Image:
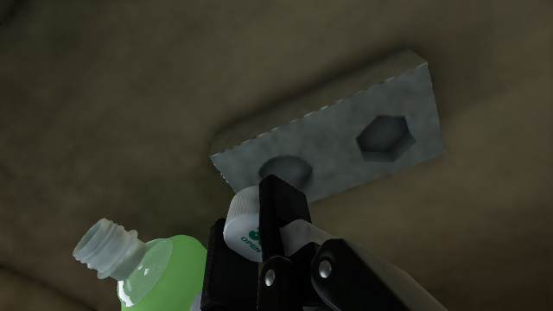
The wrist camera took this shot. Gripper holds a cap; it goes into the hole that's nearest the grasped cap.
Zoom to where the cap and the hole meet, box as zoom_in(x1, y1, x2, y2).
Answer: zoom_in(190, 100, 370, 280)
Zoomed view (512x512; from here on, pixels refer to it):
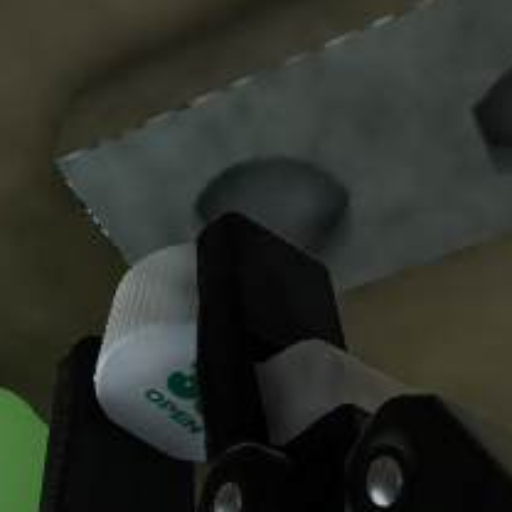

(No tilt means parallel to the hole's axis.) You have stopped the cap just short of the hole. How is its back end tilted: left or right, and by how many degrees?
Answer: Left, 5°

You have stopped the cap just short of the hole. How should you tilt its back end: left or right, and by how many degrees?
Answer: Right, 5°

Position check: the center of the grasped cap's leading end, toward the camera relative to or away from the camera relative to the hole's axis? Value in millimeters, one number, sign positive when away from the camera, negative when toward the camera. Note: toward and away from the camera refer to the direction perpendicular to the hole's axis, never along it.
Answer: -8
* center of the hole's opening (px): (273, 223)
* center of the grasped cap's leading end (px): (210, 316)
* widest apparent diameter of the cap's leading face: 194 px
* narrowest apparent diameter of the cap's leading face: 139 px
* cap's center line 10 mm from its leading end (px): (203, 366)
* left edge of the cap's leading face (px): (114, 313)
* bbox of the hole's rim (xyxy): [191, 155, 355, 285]
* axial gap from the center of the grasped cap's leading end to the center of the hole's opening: 32 mm
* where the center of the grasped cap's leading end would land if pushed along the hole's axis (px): (213, 192)
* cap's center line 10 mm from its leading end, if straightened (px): (209, 366)
